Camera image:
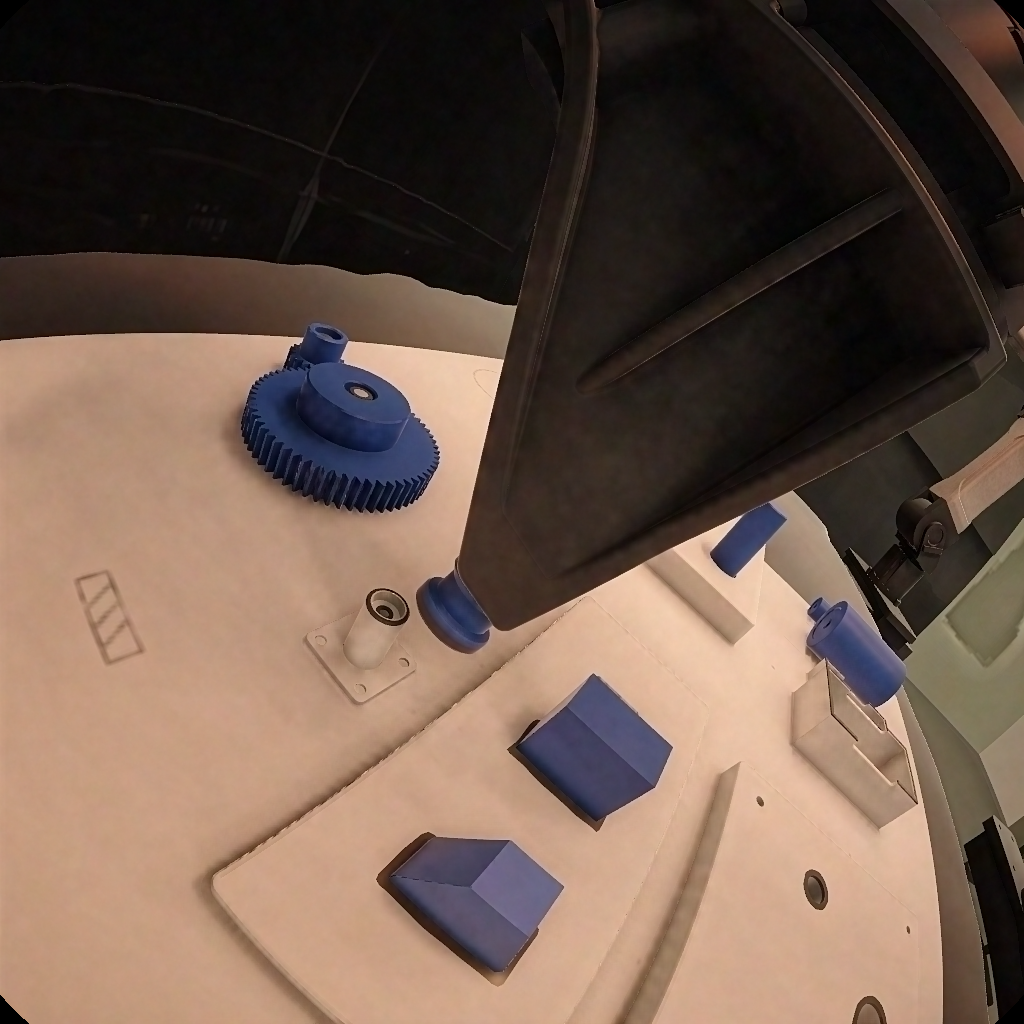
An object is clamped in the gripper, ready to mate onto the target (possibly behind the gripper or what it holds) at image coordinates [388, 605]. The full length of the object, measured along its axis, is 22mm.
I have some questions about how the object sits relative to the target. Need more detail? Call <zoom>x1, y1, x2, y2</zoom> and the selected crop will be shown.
<zoom>340, 500, 540, 700</zoom>
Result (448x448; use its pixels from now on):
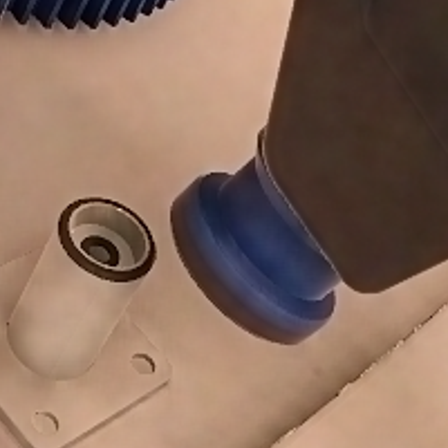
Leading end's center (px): (239, 270)
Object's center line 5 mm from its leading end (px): (284, 230)
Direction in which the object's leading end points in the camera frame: [-0.72, 0.67, 0.19]
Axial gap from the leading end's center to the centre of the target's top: 0.52 cm
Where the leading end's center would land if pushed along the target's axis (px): (211, 309)
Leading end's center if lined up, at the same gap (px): (133, 193)
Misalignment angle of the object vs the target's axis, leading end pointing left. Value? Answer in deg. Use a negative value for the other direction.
13
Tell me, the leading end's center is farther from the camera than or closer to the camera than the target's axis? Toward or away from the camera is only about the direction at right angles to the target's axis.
Closer
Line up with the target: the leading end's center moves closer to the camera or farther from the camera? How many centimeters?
Farther, 0.09 cm
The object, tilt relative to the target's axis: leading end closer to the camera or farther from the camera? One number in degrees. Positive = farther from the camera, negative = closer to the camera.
-15
